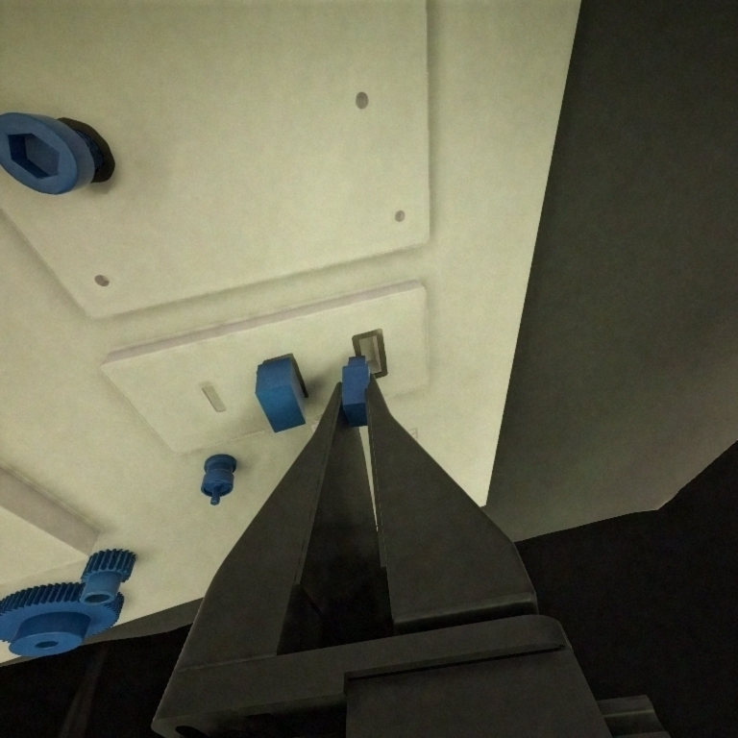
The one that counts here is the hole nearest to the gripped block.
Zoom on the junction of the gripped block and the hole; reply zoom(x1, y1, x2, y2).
zoom(250, 300, 400, 450)
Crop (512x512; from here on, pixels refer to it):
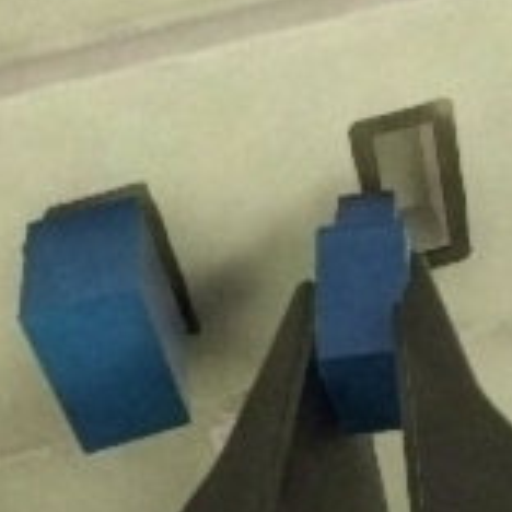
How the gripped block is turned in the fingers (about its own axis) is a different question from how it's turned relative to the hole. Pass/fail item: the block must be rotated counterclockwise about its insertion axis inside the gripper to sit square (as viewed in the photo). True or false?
True
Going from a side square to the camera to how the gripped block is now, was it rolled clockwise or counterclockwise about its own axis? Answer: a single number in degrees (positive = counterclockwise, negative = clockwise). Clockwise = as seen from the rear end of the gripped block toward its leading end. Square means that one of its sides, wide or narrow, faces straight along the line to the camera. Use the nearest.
12
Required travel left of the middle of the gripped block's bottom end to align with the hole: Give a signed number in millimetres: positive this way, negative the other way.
-6.8
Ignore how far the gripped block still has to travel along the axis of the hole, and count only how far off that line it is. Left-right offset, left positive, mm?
6.8 mm
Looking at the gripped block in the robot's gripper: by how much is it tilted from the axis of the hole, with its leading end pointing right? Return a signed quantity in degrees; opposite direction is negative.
11
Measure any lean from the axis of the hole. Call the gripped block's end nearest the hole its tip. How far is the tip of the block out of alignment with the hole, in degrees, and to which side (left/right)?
11 degrees, right
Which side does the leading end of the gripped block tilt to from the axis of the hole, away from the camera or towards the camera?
Away
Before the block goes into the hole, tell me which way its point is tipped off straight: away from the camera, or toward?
Away
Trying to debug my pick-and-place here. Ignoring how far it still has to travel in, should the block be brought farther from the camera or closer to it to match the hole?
Closer
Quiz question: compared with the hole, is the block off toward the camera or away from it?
Away from it
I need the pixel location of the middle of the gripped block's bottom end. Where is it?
(378, 261)
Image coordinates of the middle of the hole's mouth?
(414, 195)
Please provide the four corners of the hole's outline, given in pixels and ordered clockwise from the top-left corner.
(371, 136), (433, 120), (452, 248), (395, 264)
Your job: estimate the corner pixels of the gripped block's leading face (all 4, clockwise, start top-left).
(338, 195), (395, 188), (416, 322), (363, 328)
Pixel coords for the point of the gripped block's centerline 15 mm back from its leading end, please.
(374, 332)
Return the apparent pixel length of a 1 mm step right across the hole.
8.3
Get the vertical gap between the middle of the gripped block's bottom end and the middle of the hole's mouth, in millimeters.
5.3
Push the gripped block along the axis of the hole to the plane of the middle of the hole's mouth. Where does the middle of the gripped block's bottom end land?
(369, 234)
